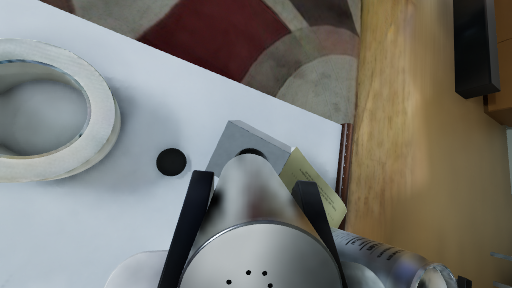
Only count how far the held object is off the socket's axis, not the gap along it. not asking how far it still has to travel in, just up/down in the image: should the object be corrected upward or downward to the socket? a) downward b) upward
a
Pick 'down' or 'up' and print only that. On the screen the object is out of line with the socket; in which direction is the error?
up
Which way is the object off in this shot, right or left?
It's off to the right.
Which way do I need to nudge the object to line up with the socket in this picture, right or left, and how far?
Left, 12.6 mm
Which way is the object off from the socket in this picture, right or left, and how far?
Right, 12.6 mm
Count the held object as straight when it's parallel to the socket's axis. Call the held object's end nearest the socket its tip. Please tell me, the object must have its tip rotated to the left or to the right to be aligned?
To the right.
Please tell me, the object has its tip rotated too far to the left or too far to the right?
Too far to the left.
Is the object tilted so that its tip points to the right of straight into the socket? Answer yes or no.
no
